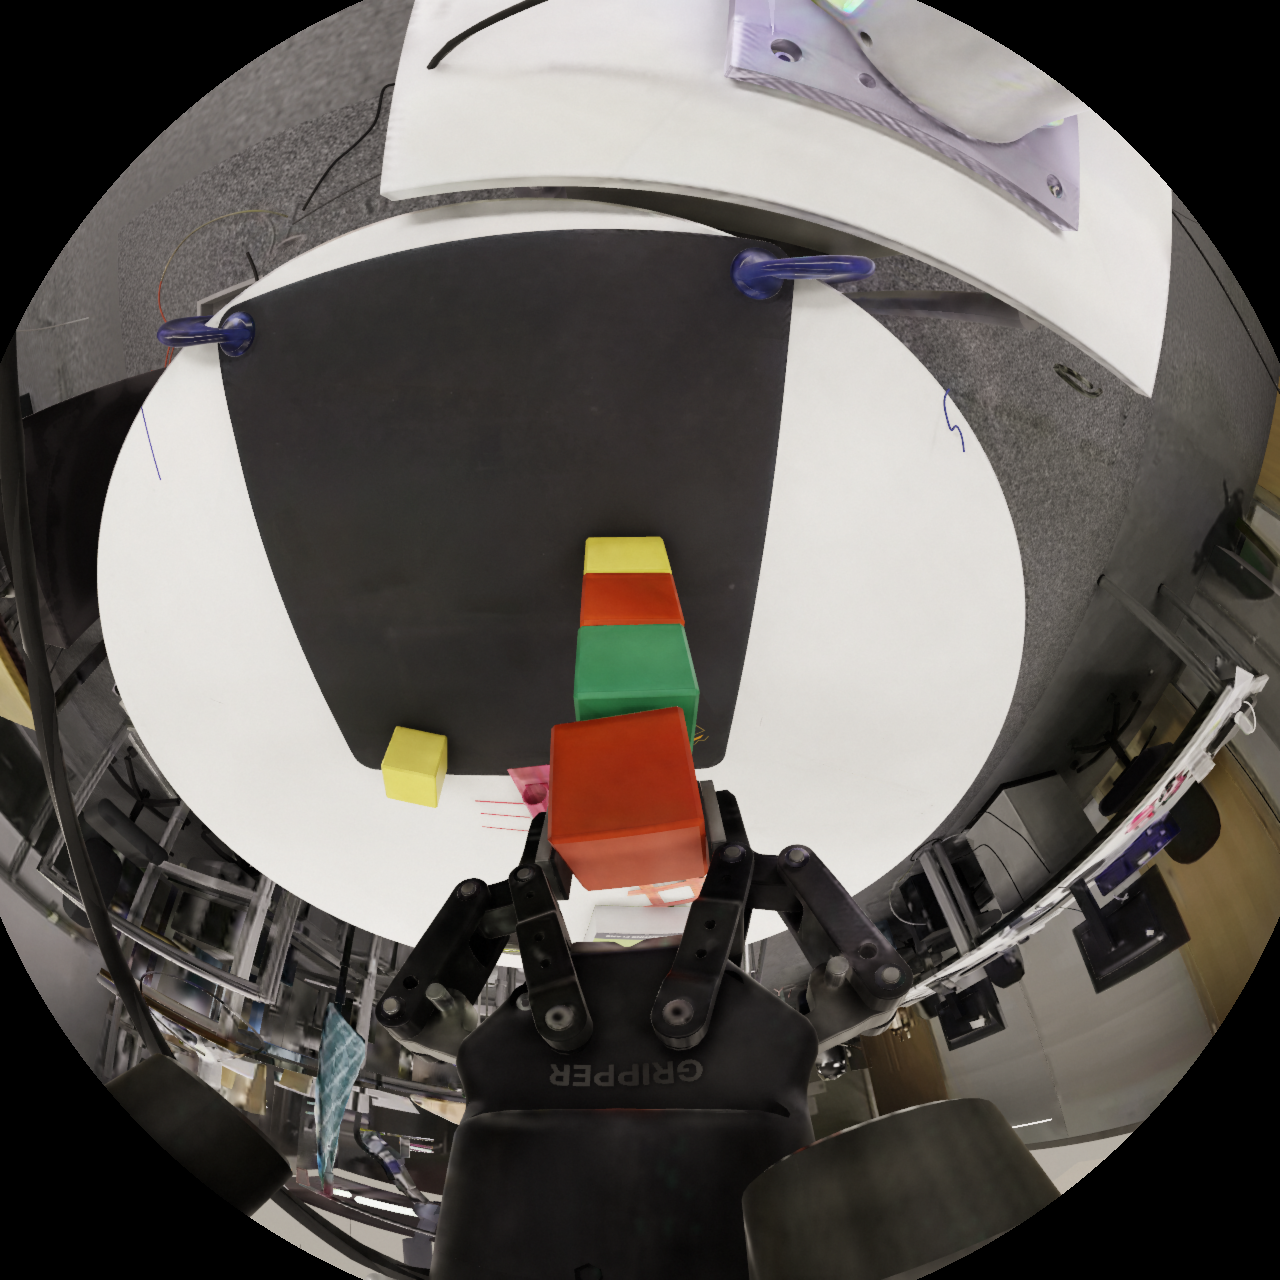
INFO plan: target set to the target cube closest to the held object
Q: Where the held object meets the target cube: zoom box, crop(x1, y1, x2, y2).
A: crop(470, 640, 730, 900)
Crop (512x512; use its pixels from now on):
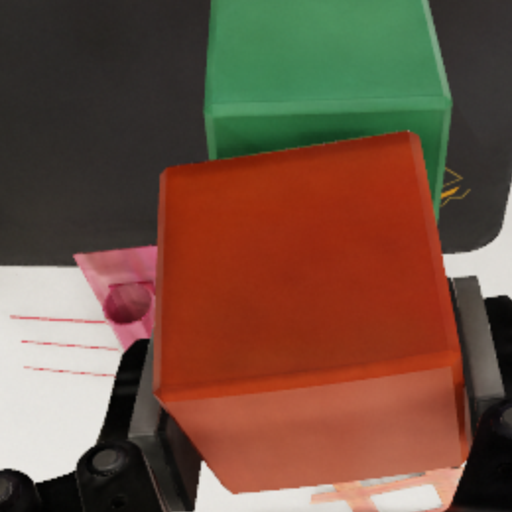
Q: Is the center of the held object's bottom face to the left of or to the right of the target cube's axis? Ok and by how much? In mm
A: left, 5 mm
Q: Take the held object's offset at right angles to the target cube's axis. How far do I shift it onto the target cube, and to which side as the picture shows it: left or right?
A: 5 mm to the right
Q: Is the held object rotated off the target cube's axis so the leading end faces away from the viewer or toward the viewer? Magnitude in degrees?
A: toward, 5°
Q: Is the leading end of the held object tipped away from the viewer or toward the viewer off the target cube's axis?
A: toward
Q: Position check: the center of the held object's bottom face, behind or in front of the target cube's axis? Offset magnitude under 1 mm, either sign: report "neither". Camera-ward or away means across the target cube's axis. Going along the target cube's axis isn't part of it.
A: neither
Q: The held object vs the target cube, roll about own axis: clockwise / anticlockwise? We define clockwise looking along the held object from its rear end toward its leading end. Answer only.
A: anticlockwise
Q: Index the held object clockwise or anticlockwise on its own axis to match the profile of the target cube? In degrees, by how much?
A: clockwise, 10°
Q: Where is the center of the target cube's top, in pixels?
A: (329, 192)
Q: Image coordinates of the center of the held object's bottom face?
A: (308, 218)
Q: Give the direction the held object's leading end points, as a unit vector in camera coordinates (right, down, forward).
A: [-0.08, -0.65, 0.75]
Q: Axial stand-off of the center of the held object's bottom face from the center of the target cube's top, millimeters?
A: 7 mm
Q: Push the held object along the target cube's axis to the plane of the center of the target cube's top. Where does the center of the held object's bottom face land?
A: (306, 193)
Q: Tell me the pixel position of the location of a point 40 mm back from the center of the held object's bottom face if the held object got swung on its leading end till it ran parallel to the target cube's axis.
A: (319, 383)
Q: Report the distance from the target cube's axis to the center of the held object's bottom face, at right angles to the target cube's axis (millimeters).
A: 5 mm
